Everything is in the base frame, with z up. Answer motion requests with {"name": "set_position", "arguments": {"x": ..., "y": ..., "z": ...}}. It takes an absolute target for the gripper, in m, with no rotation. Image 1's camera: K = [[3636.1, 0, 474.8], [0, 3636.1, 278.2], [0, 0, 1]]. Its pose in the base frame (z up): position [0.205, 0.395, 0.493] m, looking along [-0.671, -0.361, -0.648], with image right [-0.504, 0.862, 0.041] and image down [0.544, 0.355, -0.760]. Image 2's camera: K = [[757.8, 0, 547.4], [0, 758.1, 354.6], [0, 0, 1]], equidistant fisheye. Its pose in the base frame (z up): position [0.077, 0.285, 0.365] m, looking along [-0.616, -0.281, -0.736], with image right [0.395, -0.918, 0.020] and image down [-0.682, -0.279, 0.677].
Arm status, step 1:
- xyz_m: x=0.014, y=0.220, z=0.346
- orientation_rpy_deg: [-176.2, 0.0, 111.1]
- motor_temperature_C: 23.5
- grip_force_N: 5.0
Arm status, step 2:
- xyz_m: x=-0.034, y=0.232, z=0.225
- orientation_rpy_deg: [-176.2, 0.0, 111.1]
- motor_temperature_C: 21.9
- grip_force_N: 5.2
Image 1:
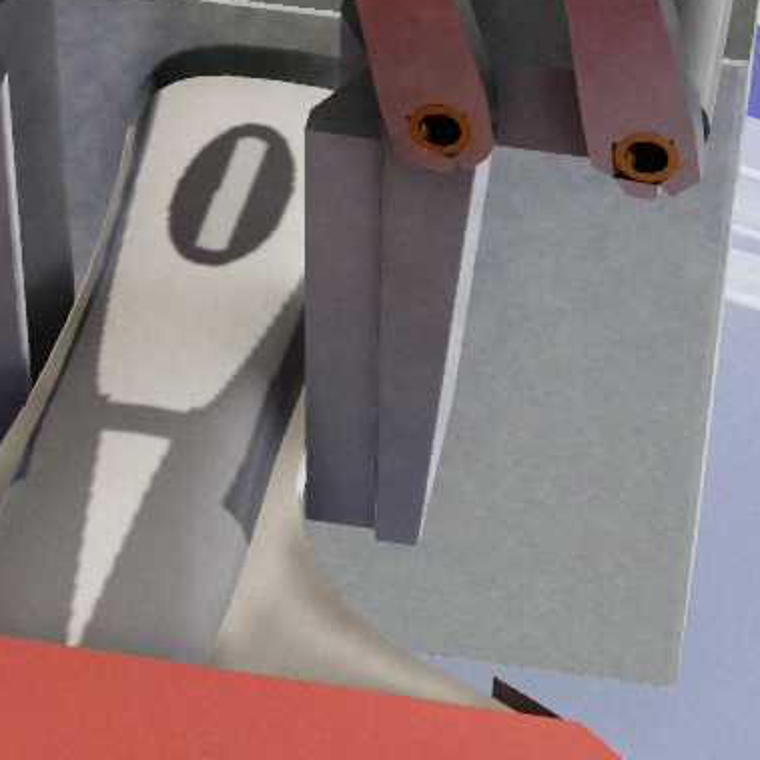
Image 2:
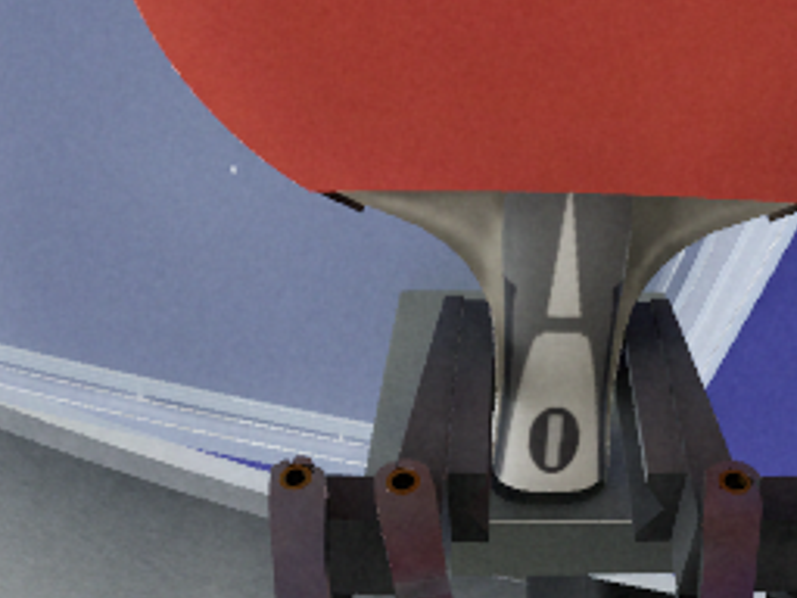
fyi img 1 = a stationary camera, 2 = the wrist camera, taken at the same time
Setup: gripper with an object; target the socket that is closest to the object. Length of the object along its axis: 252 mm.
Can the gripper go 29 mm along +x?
{"name": "set_position", "arguments": {"x": -0.005, "y": 0.232, "z": 0.225}}

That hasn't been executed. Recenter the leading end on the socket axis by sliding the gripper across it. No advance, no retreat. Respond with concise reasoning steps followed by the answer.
Now at x=-0.034, y=0.232, z=0.225
Move by x=0.000, y=0.001, z=0.003
x: -0.034 + 0.000 = -0.034
y: 0.232 + 0.001 = 0.233
z: 0.225 + 0.003 = 0.228
Final answer: {"name": "set_position", "arguments": {"x": -0.034, "y": 0.233, "z": 0.228}}
